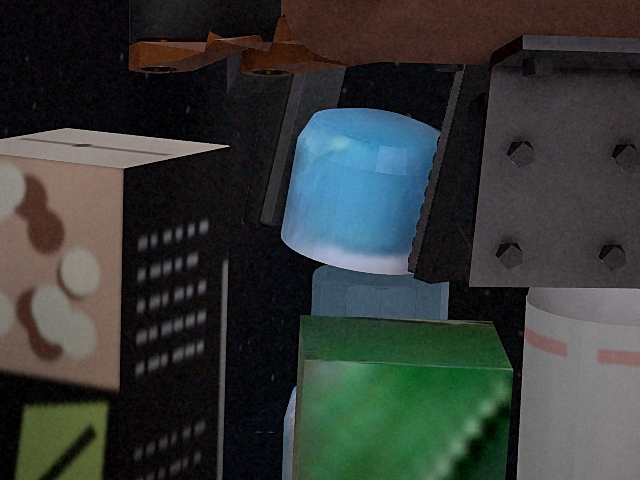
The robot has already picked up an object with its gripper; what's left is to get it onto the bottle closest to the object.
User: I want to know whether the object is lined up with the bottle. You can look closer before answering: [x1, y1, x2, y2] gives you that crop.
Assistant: [270, 70, 540, 340]
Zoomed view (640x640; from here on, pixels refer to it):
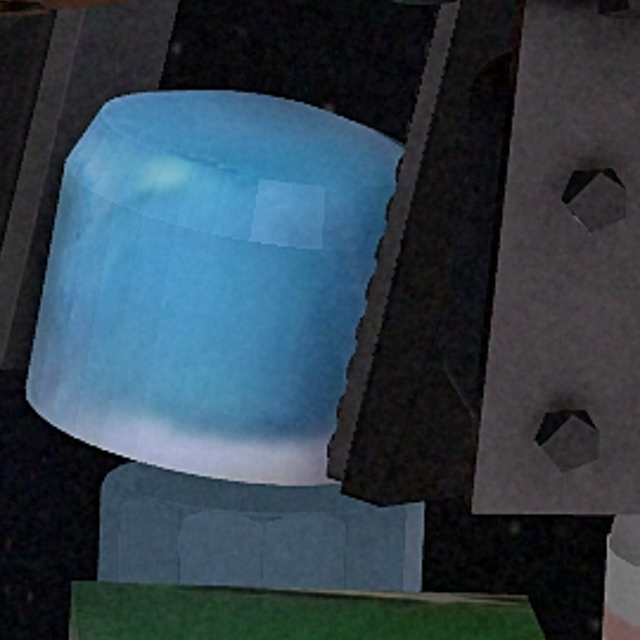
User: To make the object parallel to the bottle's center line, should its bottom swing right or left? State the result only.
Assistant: right
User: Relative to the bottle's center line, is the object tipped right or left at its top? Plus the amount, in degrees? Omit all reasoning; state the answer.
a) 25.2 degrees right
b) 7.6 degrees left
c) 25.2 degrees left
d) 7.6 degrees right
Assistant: d
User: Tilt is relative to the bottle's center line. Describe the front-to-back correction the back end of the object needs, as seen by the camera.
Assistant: Leaning away from the camera
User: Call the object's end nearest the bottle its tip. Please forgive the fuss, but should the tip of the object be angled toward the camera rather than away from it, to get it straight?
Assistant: Yes
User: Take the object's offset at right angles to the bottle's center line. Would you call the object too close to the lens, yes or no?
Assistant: No
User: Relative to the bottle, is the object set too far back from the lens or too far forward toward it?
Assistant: Too far back from the lens, 2.9 mm.
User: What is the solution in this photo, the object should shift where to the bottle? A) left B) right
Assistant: B
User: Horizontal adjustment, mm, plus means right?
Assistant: 5.6 mm
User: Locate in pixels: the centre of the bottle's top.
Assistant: (263, 482)
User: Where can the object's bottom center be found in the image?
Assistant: (211, 419)
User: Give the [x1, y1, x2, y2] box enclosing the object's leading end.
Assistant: [25, 358, 397, 485]
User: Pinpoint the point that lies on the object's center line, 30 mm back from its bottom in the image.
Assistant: (261, 139)
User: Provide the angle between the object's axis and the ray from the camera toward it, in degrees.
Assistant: 73.0 degrees
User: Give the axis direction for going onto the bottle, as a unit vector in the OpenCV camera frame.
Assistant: [-0.03, 0.98, 0.18]
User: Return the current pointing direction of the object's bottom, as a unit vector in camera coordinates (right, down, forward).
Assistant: [-0.16, 0.94, 0.29]
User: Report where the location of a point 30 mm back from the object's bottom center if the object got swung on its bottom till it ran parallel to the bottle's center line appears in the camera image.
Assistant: (222, 129)
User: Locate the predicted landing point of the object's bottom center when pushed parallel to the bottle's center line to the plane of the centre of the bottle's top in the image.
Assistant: (209, 475)
